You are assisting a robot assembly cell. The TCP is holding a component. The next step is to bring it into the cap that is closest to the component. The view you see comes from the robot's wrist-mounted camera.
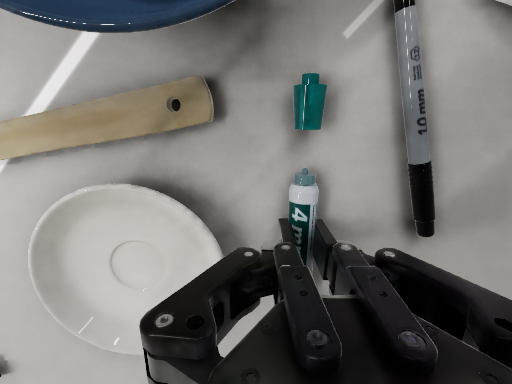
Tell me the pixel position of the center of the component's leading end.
[305, 167]
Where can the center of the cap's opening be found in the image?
[307, 129]
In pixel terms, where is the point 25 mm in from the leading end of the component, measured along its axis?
[302, 207]
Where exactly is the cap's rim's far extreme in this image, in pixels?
[307, 128]
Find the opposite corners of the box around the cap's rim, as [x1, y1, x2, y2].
[295, 128, 319, 129]
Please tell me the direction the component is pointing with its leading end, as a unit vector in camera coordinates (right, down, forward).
[0.01, -0.96, -0.27]
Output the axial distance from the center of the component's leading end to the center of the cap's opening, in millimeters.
22.4
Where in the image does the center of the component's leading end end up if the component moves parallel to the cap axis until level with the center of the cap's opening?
[307, 128]
